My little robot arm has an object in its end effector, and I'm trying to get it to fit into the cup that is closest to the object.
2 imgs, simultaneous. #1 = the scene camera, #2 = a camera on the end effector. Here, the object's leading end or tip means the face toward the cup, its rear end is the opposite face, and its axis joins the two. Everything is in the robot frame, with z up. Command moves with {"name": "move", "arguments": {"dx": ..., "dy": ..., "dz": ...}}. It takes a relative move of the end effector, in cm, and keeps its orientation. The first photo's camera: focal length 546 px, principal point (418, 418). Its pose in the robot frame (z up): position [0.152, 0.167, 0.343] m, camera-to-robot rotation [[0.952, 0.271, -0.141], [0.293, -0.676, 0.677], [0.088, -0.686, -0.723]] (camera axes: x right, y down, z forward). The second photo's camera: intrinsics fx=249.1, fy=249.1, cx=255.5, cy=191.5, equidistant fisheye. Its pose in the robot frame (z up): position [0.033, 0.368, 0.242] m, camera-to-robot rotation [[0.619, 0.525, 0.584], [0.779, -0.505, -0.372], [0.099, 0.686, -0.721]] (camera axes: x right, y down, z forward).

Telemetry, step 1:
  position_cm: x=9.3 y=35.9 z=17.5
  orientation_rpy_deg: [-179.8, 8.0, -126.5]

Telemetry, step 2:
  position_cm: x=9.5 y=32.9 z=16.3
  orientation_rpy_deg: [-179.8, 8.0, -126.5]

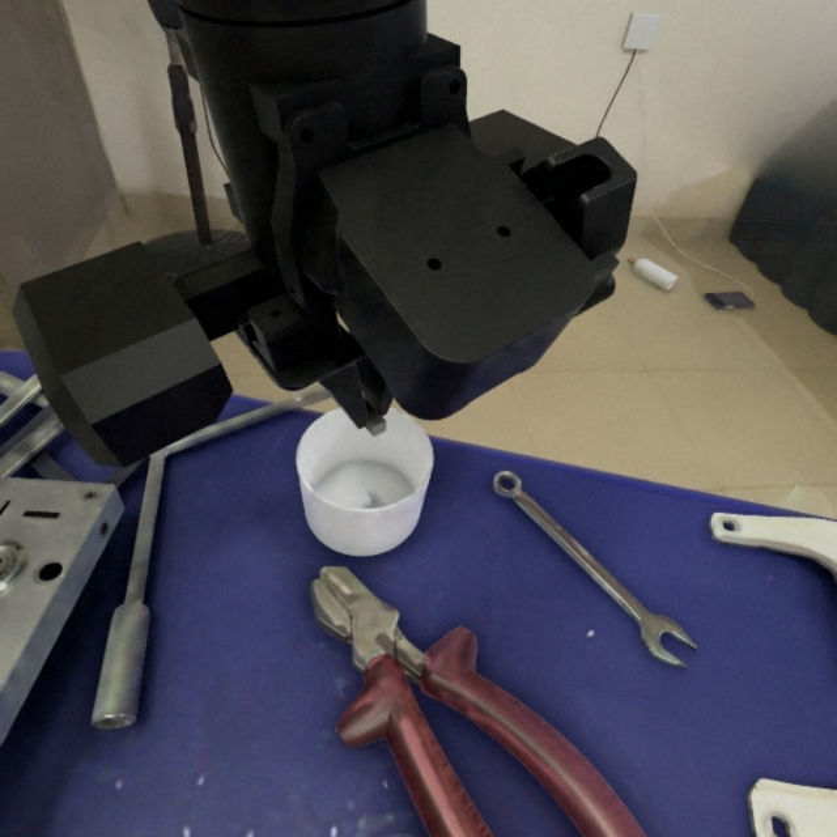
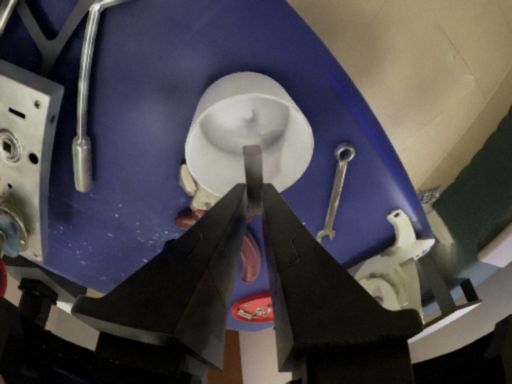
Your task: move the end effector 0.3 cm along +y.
{"name": "move", "arguments": {"dx": 0.0, "dy": 0.3, "dz": 0.0}}
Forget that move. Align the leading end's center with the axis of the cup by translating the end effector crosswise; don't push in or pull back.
{"name": "move", "arguments": {"dx": 0.5, "dy": -0.3, "dz": 0.0}}
